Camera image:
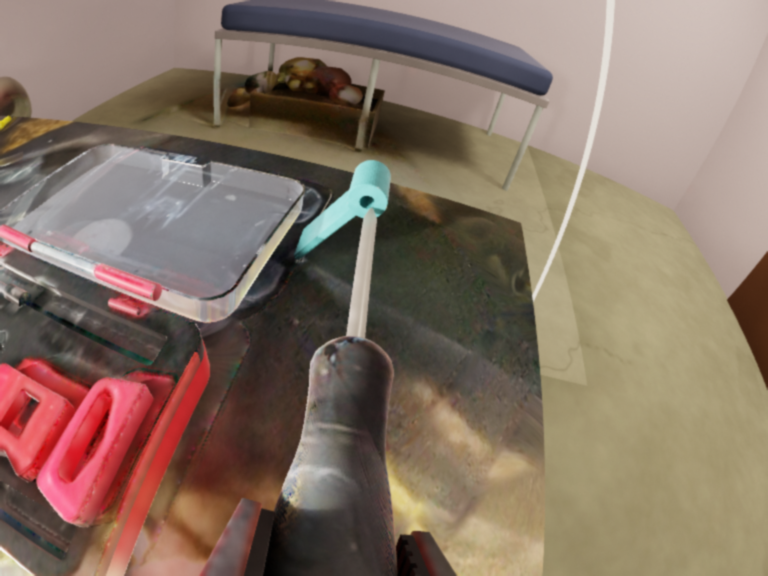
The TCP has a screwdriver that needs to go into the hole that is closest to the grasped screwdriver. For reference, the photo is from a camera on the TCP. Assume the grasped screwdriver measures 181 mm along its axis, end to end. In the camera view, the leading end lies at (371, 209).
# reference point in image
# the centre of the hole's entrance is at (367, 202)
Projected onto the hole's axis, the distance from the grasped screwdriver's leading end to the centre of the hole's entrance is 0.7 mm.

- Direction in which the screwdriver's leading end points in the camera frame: [0.06, -0.69, 0.73]
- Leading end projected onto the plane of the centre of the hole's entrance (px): (371, 208)

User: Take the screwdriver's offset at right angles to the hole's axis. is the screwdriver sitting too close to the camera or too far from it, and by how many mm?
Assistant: too far from the camera, 2.6 mm

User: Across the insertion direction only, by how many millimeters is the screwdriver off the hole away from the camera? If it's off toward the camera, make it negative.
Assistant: +2.6 mm

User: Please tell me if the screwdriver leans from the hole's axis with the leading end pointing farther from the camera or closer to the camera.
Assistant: Farther

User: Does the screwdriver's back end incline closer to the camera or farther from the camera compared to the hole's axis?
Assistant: Closer

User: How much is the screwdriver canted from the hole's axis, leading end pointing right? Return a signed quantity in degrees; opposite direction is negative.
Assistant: -0.7

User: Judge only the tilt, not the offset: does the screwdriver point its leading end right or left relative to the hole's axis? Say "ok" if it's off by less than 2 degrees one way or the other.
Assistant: ok
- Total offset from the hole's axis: 3.6 mm
